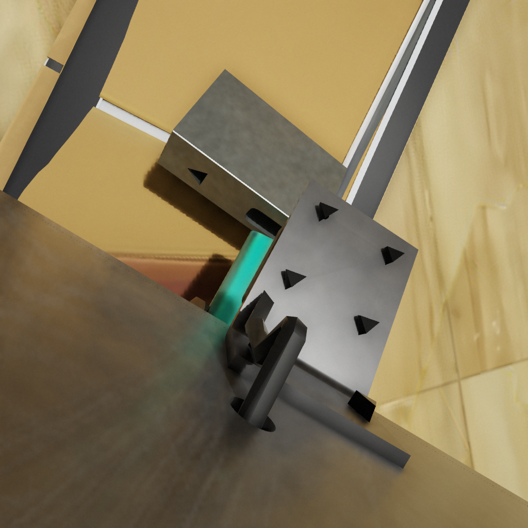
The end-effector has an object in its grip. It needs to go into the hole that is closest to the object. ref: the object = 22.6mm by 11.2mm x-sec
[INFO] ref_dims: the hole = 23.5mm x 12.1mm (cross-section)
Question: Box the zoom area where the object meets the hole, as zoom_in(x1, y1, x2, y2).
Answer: zoom_in(170, 160, 370, 360)
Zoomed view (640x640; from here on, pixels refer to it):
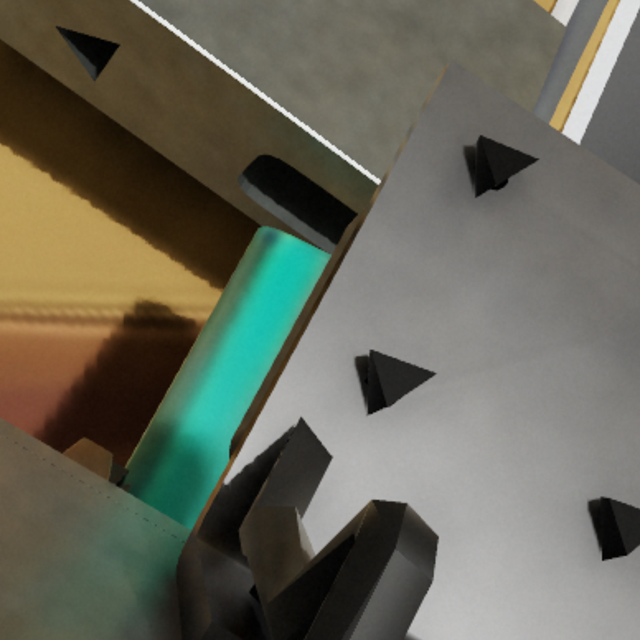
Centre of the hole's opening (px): (310, 210)
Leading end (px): (324, 267)
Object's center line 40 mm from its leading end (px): (213, 486)
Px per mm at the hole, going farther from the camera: 4.1
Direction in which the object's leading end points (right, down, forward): [0.37, -0.74, 0.56]
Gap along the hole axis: 9.6 mm
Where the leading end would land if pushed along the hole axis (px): (346, 221)
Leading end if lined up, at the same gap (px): (286, 256)
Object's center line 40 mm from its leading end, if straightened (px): (215, 489)

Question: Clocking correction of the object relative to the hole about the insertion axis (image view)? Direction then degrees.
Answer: CW 14.2 deg

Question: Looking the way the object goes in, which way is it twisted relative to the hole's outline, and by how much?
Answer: Counterclockwise, 14.2°

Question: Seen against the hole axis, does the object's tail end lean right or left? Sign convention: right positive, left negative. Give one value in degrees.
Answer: -0.5

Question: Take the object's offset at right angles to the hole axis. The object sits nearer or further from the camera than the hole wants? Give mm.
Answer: Nearer, 1.7 mm.

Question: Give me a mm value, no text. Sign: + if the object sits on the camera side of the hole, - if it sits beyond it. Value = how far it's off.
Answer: 1.7

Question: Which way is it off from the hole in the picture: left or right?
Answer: Right

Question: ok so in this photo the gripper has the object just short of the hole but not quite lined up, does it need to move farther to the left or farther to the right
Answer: farther to the left
